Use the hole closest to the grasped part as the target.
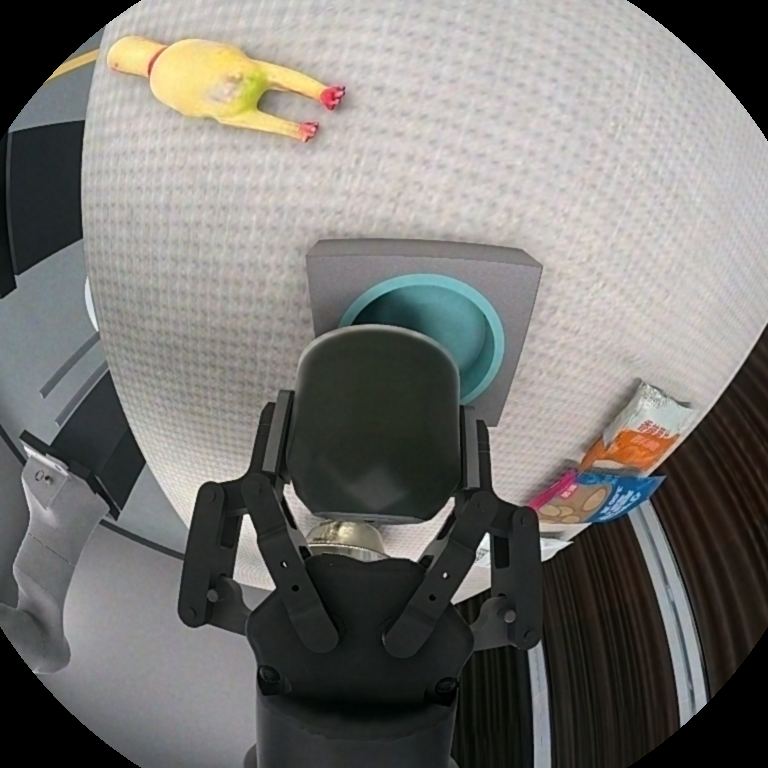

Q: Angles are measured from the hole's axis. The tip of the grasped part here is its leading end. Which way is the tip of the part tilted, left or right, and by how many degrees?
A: Right, 2 degrees
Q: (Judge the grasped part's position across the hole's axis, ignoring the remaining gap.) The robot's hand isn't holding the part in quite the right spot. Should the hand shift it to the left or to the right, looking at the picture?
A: It should shift it to the right.
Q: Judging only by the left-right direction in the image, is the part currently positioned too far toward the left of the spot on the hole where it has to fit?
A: Yes
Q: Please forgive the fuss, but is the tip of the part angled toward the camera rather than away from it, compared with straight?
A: Yes
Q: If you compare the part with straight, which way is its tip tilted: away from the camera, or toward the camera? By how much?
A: Toward the camera, 20 degrees
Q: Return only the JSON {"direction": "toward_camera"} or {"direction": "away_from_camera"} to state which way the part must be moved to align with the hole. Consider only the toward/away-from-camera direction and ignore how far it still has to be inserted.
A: {"direction": "toward_camera"}
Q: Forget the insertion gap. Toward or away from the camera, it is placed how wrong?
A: Too far away from the camera
